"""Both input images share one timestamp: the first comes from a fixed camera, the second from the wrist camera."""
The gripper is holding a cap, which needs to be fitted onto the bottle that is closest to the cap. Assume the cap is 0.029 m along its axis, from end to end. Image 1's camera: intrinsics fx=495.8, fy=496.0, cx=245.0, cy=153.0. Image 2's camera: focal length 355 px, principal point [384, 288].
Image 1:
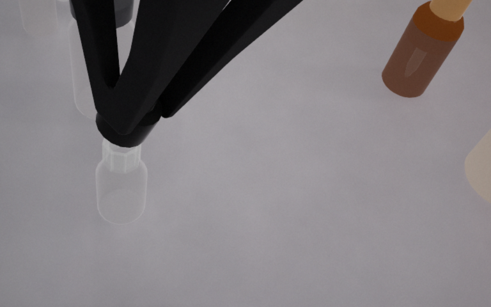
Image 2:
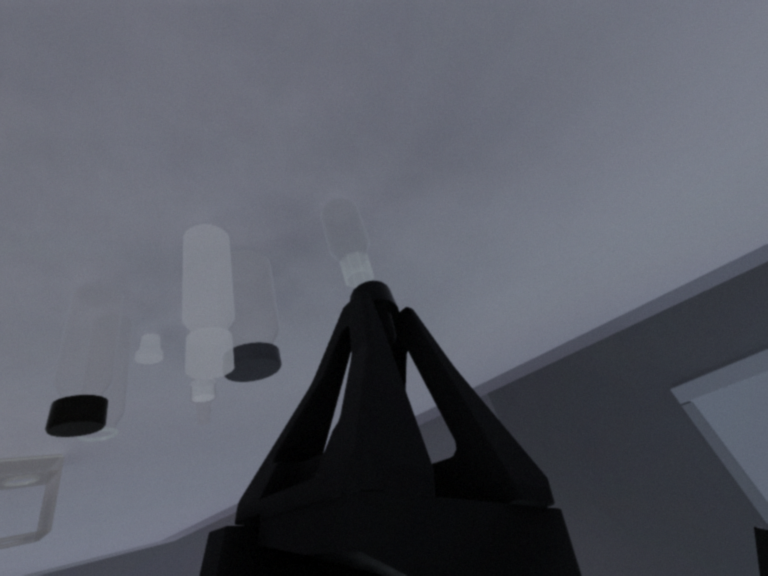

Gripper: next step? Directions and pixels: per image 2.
Swing the cap's tail end 21° further from the camera, pivoting on its leading end. Move the cap 2.3 mm to the left. Then slide it straight on.
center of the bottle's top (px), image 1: [122, 141]
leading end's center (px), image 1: [121, 125]
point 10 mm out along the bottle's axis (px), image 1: [122, 122]
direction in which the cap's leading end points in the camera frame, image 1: [-0.53, 0.52, 0.67]
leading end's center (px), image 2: [370, 297]
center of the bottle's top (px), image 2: [359, 278]
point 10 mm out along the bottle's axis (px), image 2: [364, 297]
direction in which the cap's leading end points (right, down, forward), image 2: [-0.23, -0.57, 0.79]
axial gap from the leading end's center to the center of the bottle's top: 11.4 mm
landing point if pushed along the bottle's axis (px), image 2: [364, 277]
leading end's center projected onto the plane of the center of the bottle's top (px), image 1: [121, 146]
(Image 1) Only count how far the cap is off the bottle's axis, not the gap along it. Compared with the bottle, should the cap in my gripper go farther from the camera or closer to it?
It should go farther from the camera.
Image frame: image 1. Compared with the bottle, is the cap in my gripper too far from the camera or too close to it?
It's too close to the camera.
